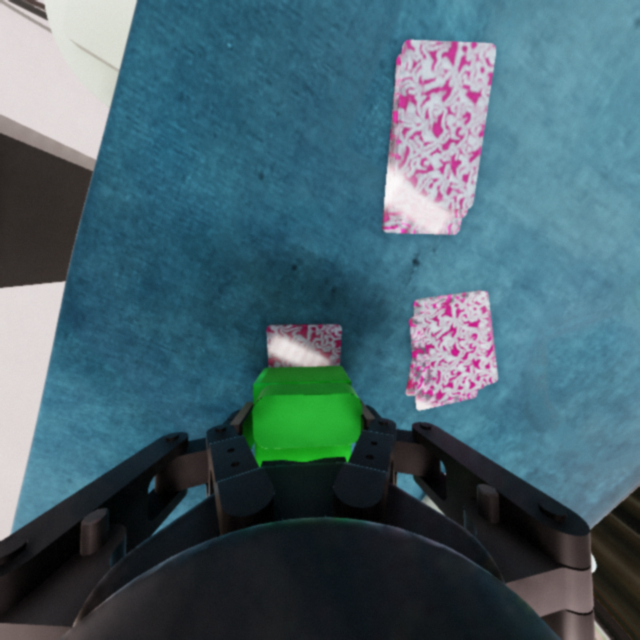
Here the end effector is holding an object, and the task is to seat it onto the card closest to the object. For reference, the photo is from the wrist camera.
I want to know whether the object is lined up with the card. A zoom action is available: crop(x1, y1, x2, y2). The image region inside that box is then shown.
crop(180, 270, 470, 560)
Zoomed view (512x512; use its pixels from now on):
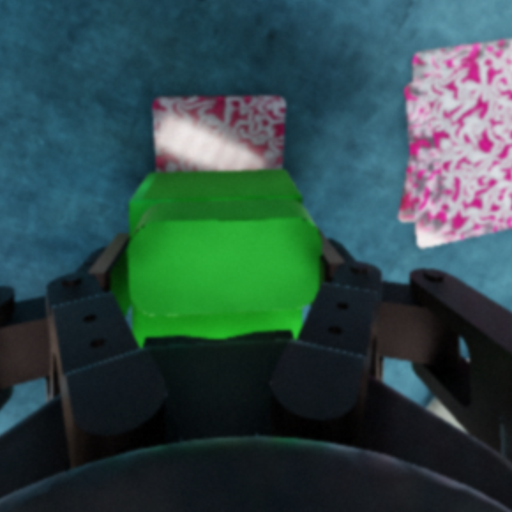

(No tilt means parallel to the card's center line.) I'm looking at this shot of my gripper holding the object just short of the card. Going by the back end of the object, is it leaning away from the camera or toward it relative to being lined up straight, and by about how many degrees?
Toward the camera, 12.8°

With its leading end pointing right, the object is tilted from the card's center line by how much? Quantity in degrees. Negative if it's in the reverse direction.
+0.9

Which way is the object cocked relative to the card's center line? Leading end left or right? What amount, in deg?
right, 0.9°

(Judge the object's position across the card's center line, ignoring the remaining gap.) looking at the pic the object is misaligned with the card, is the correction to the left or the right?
to the right

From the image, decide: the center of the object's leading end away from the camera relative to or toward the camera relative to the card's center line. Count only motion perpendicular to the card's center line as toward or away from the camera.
away

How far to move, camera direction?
20.4 mm toward the camera.

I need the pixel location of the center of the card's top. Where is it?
(220, 187)

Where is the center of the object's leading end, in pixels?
(218, 239)

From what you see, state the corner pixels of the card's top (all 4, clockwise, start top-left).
(151, 96), (286, 95), (278, 263), (160, 269)

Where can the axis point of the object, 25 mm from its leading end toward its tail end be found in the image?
(218, 268)

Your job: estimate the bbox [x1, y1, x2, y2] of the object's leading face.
[148, 168, 286, 310]

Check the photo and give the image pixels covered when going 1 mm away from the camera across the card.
1.9

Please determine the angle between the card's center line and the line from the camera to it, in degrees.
30.6°

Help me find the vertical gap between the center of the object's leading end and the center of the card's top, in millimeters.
10.0 mm

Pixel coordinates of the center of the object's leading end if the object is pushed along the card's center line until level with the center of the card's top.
(218, 225)

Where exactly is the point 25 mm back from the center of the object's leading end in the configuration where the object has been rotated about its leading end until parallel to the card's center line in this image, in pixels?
(219, 281)

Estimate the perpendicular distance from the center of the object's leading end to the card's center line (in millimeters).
20.5 mm
